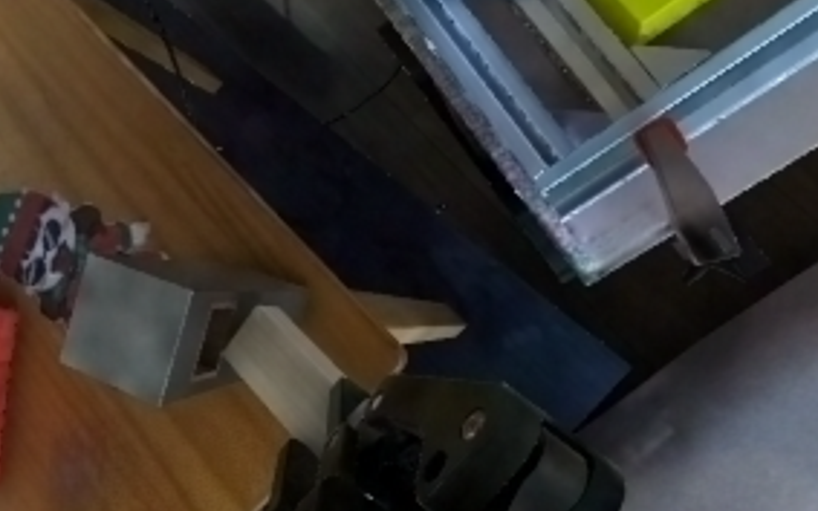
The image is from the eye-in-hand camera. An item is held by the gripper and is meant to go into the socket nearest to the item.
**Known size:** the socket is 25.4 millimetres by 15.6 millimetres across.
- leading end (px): [249, 329]
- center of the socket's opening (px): [214, 340]
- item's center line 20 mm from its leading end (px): [282, 364]
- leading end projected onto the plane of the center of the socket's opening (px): [236, 324]
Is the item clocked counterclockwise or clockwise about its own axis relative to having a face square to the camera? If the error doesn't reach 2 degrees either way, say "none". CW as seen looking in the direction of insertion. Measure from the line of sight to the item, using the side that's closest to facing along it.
counterclockwise
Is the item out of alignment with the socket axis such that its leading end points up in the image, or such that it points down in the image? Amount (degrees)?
up, 23.2 degrees
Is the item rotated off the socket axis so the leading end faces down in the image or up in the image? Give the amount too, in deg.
up, 23.2 degrees
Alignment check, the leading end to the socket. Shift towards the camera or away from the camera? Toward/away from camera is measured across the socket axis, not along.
towards
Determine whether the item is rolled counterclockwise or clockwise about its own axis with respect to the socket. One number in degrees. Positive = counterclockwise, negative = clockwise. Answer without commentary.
0.2
